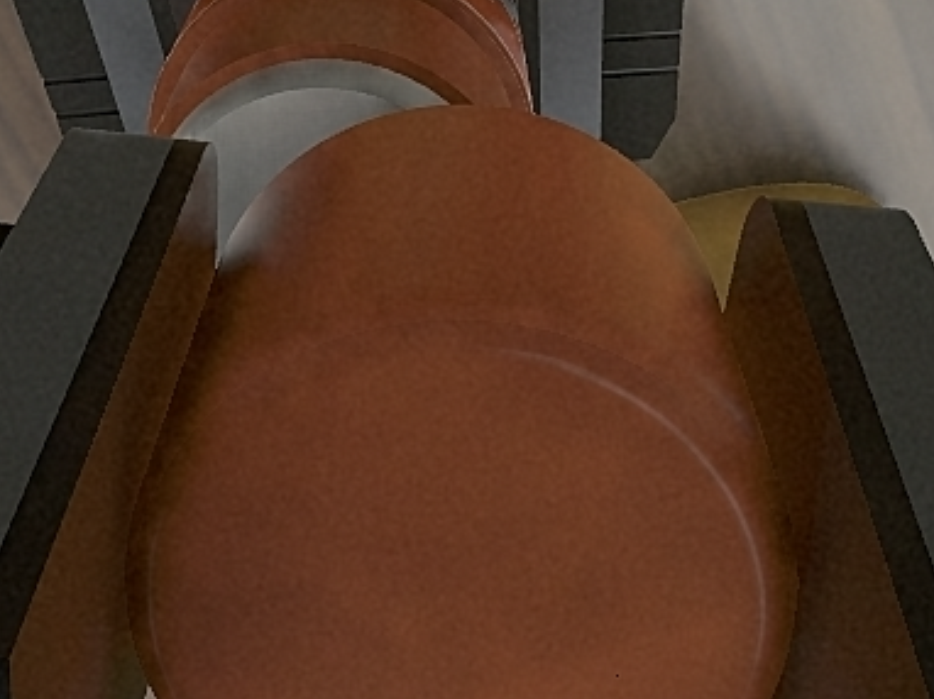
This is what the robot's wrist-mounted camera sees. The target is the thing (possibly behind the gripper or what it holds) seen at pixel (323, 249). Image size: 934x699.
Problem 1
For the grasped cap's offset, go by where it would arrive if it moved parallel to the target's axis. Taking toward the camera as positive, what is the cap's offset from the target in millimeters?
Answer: 0.9 mm
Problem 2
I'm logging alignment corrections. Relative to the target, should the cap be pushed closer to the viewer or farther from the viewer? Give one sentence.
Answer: It should be pushed farther from the viewer.
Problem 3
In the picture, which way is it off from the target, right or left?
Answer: right
